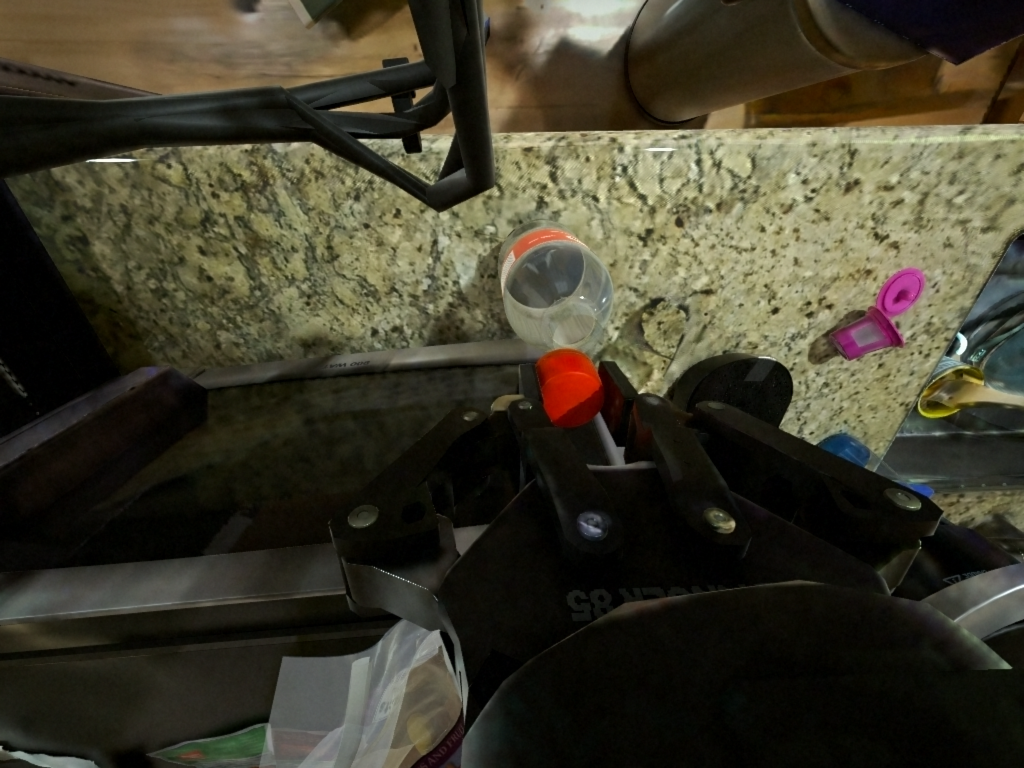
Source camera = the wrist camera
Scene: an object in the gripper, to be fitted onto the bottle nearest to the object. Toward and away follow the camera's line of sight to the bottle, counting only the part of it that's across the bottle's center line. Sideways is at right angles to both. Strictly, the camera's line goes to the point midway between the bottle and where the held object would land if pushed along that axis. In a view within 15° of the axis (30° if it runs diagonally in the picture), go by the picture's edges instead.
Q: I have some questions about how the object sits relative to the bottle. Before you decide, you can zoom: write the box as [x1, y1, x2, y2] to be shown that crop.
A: [470, 270, 630, 430]
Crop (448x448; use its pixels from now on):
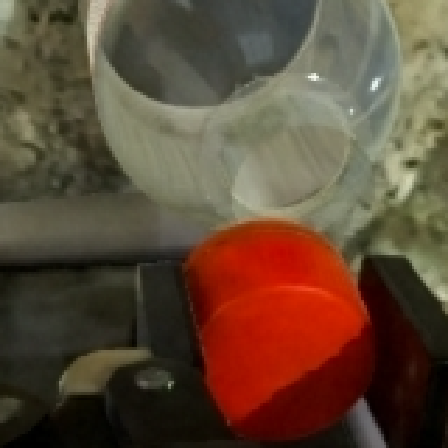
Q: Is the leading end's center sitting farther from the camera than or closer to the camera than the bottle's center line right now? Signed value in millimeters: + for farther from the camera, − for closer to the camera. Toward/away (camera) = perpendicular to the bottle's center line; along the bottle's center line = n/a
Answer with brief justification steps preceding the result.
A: Leading end at (261,301), bottle at (287,160)
Gap along the axis ≈ 34.6 mm
Pushed straight on, it lands at (232,216)
Its miss has a component of 29.4 px farther from the camera
Scale that way ≈ 4.78 px/mm
Offset = 29.4 / 4.78 = 6.2 mm
=> +6.2
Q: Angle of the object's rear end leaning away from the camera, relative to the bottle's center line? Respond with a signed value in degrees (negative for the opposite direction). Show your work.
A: Leading end at (261,301)
10 mm back along its center line: (271,333)
If it were straight, that would be at (271,331)
The difference has a component of 1.6 px farther from the camera
At about 5.46 px/mm, that's 1.6 / 5.46 = 0.3 mm
Its rear end leans asin(0.3 / 10) = 2° that way, so its leading end points closer to the camera
=> +2
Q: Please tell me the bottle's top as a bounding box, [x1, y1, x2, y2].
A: [200, 75, 374, 239]
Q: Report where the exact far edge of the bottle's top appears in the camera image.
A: (316,232)
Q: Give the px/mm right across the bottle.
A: 5.4
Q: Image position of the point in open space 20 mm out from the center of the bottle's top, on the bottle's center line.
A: (308,202)
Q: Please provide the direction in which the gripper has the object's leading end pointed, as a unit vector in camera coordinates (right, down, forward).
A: [-0.04, -0.52, 0.86]
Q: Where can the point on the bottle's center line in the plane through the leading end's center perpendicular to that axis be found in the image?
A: (327,237)
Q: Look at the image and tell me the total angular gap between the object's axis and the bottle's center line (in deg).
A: 2°
